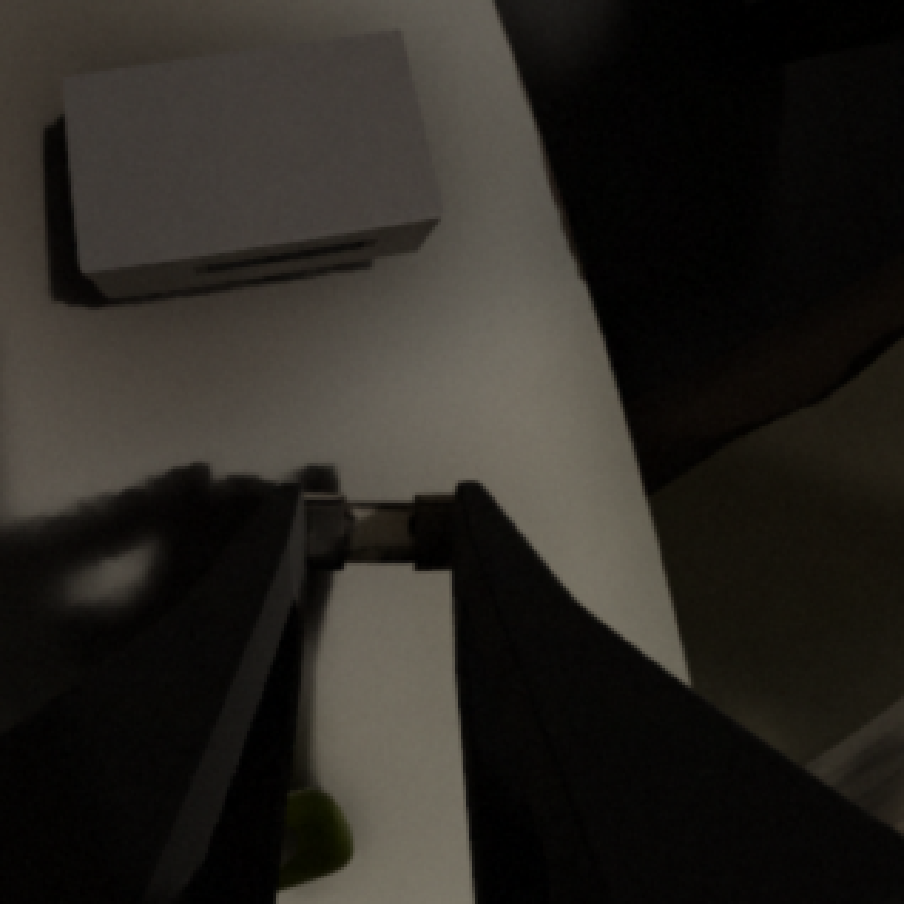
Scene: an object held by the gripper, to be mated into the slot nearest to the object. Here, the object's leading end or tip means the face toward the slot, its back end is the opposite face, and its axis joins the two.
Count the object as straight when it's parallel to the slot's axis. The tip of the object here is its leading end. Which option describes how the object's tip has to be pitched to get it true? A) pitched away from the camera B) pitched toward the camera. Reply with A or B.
B
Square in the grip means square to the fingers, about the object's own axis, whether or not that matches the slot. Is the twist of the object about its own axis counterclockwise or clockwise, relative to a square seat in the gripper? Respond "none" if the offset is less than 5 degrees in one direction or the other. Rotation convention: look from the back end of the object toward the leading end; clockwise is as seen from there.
none
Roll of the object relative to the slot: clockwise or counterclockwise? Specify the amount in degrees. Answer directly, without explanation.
Counterclockwise, 6 degrees
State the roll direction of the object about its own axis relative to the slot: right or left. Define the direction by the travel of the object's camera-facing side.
Left
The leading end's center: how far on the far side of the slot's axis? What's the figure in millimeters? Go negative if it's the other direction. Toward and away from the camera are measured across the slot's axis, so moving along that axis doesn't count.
3
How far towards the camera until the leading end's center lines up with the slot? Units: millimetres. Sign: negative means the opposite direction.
3
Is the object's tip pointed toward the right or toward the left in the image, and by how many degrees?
Toward the right, 12°
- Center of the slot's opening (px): (286, 257)
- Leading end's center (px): (379, 494)
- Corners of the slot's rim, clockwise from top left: (207, 265), (366, 240), (362, 247), (209, 272)
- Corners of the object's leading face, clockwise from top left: (301, 492), (458, 492), (456, 494), (302, 493)
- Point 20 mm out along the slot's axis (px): (313, 402)
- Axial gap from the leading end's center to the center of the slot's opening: 34 mm
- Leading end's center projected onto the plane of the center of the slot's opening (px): (332, 252)
